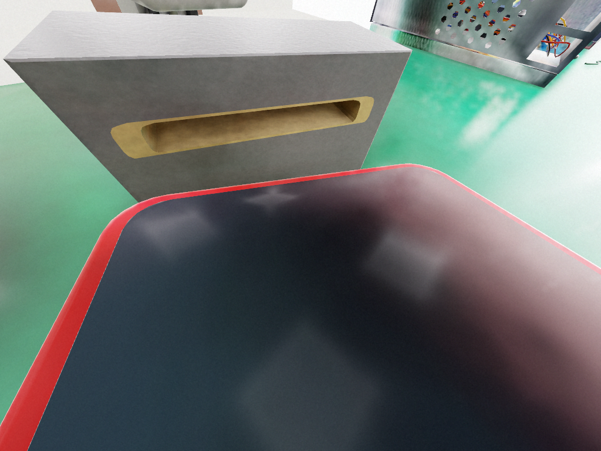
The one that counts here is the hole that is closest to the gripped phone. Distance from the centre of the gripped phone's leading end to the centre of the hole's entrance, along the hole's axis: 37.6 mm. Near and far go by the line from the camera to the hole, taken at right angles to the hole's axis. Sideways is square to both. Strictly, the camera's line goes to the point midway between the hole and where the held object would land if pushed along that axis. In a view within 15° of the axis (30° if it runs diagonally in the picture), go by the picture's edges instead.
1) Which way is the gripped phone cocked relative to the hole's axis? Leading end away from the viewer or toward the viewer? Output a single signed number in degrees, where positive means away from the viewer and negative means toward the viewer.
12
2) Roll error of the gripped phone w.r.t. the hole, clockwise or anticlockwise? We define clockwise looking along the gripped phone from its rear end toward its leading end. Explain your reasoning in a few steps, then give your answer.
Across its leading end, its midline runs from (150, 208) to (406, 171)
Matched to the hole, that would run from (154, 213) to (408, 168)
So it's rolled about 2° clockwise
So: Clockwise
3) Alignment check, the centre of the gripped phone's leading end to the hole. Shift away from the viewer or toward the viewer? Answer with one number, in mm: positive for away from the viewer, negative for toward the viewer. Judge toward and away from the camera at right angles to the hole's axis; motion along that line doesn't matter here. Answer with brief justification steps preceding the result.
Leading end at (302, 186), hole at (270, 123)
Gap along the axis ≈ 37.6 mm
Pushed straight in, it lands at (261, 119)
Its miss has a component of 8.4 px toward the viewer
Scale that way ≈ 2.56 px/mm
Offset = 8.4 / 2.56 = 3.3 mm
So: 3.3
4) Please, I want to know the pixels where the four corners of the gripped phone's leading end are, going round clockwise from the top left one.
(141, 194), (412, 160), (401, 182), (159, 221)
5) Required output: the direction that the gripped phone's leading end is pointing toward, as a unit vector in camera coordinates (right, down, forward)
[-0.32, -0.68, 0.66]
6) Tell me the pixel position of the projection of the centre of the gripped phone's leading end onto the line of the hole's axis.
(312, 188)
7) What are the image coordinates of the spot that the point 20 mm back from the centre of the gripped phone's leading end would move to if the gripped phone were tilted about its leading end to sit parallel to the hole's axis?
(338, 246)
